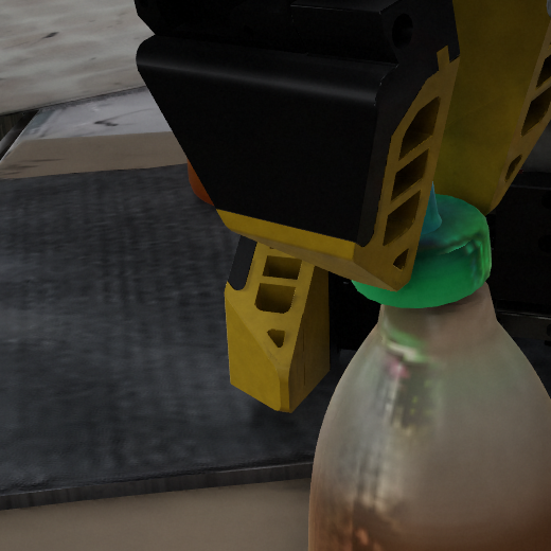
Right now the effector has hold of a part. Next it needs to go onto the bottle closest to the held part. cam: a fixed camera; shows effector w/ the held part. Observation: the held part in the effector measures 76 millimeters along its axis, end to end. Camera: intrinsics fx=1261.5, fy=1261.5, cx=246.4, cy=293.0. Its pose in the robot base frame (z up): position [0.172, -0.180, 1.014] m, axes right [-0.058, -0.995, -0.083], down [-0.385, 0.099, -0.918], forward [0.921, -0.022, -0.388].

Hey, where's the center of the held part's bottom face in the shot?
(420, 271)
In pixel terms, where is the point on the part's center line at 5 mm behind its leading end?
(419, 252)
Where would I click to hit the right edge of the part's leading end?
(491, 267)
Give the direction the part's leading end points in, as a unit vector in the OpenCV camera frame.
[0.14, 0.83, 0.54]
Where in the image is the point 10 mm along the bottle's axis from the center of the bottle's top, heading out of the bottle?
(434, 248)
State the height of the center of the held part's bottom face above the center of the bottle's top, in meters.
0.005 m
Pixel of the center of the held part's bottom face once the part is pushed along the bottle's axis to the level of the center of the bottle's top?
(421, 291)
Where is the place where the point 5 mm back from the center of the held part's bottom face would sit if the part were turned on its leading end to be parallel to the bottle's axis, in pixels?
(419, 251)
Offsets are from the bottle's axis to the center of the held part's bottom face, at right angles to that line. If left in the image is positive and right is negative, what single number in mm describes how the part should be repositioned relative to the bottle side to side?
-3 mm
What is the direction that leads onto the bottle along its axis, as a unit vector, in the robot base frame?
[0.00, 0.00, -1.00]
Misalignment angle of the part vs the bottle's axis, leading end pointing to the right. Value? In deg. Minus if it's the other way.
2
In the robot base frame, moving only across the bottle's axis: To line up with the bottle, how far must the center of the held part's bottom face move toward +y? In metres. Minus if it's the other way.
-0.004
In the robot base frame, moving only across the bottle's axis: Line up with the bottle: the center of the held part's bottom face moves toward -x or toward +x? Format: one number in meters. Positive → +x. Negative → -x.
0.001
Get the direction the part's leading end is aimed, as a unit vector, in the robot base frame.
[0.17, -0.07, -0.98]
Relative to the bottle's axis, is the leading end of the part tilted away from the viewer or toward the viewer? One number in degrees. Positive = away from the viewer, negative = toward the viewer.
10
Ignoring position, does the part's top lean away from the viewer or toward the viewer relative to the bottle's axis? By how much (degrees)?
toward, 10°
